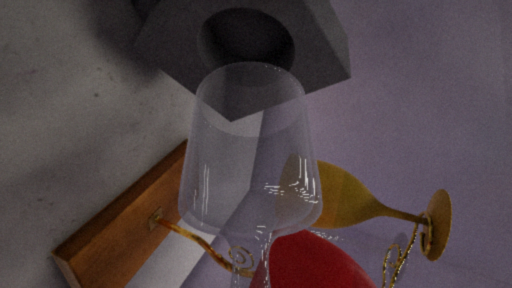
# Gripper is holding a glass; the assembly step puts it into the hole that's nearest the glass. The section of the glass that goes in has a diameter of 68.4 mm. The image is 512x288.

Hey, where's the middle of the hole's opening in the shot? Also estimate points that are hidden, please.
[245, 53]
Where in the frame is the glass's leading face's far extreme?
[245, 138]
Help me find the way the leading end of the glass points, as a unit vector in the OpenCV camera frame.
[-0.01, -0.82, 0.57]
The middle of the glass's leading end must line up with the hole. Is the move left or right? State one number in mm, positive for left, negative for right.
9.2
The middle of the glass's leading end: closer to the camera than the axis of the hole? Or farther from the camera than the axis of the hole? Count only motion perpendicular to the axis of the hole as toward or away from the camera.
Closer
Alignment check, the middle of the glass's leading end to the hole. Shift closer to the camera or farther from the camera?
Farther
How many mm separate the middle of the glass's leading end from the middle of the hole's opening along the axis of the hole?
54.8 mm
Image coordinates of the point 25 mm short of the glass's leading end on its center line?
[250, 138]
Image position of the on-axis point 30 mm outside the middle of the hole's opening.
[240, 83]
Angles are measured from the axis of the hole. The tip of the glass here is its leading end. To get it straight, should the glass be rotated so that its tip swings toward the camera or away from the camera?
Toward the camera
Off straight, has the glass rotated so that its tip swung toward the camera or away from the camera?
Away from the camera
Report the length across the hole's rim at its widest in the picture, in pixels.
100
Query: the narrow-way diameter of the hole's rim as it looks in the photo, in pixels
77
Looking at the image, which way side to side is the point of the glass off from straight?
Left
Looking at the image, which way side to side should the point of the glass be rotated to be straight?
Right
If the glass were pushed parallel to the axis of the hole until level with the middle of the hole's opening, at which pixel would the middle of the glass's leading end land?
[259, 46]
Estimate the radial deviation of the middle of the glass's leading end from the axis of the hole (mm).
13.0
